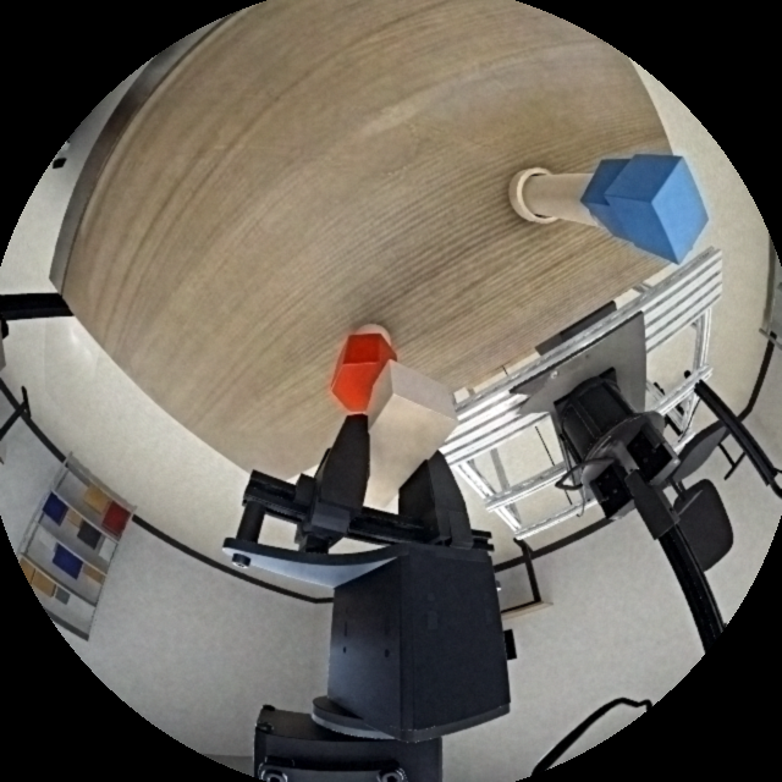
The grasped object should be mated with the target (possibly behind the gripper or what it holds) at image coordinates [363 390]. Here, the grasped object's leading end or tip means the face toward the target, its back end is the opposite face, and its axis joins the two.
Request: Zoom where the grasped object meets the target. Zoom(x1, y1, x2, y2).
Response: zoom(250, 260, 490, 500)
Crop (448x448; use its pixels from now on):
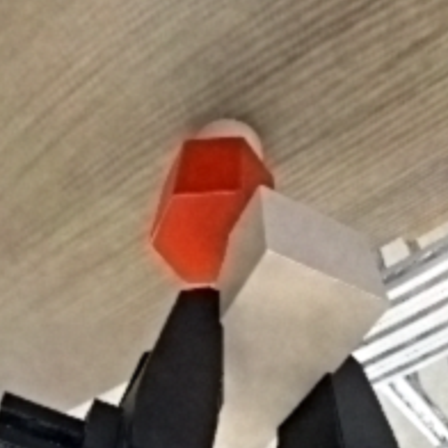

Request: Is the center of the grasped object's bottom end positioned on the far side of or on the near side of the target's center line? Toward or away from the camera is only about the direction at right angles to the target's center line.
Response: Near side

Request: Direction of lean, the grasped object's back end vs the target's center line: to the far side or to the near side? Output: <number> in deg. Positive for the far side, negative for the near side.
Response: -5

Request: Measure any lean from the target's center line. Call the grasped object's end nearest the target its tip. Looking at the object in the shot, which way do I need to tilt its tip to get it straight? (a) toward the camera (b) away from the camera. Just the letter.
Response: a

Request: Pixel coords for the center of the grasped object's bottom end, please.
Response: (251, 301)

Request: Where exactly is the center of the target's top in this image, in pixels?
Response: (212, 242)

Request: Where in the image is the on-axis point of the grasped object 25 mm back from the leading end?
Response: (255, 369)

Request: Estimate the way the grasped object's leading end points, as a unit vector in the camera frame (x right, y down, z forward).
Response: [-0.05, -0.54, 0.84]

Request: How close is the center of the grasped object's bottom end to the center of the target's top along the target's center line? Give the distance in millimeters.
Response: 39.9 mm

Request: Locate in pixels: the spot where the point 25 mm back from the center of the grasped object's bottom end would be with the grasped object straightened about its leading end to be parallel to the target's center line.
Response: (252, 375)
